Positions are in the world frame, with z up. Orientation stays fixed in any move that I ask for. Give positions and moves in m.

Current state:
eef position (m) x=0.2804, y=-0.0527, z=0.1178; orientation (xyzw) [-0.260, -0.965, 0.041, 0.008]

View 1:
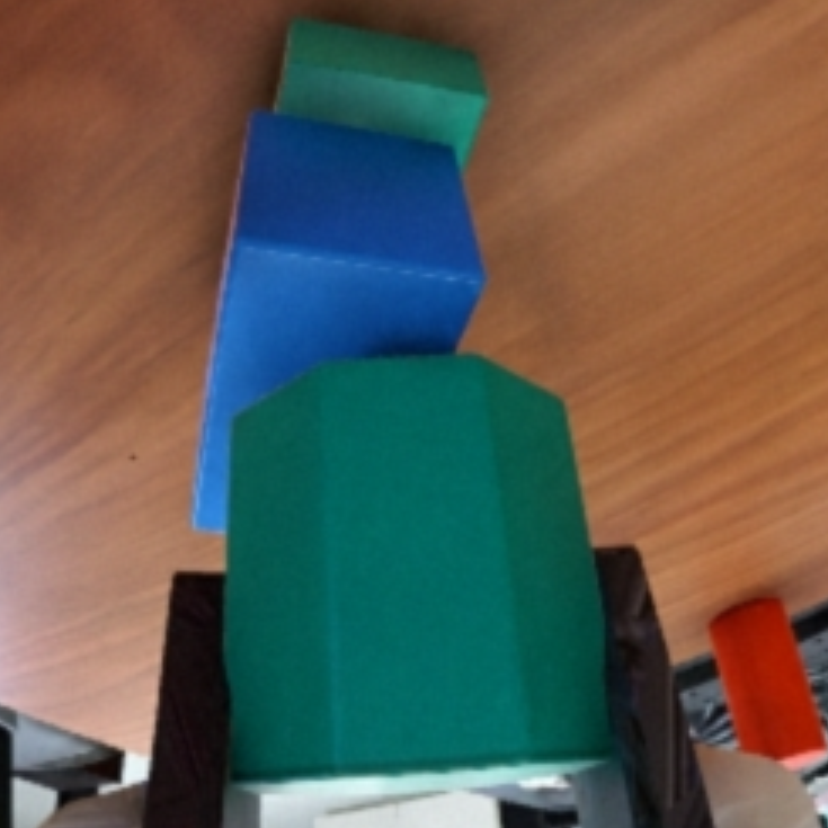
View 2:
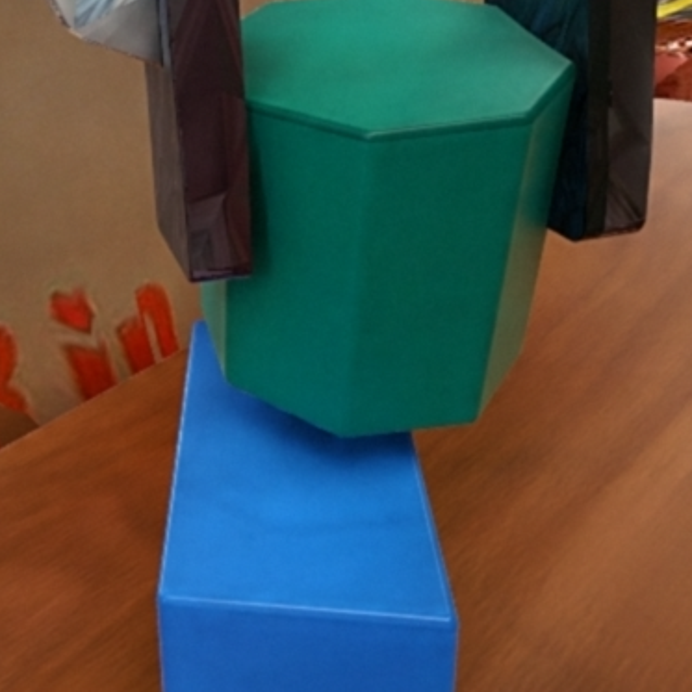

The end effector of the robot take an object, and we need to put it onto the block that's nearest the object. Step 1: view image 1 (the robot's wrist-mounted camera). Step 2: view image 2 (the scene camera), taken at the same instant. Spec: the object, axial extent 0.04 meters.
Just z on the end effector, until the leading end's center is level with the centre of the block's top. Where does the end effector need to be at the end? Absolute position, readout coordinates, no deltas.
x=0.2804, y=-0.0527, z=0.1091
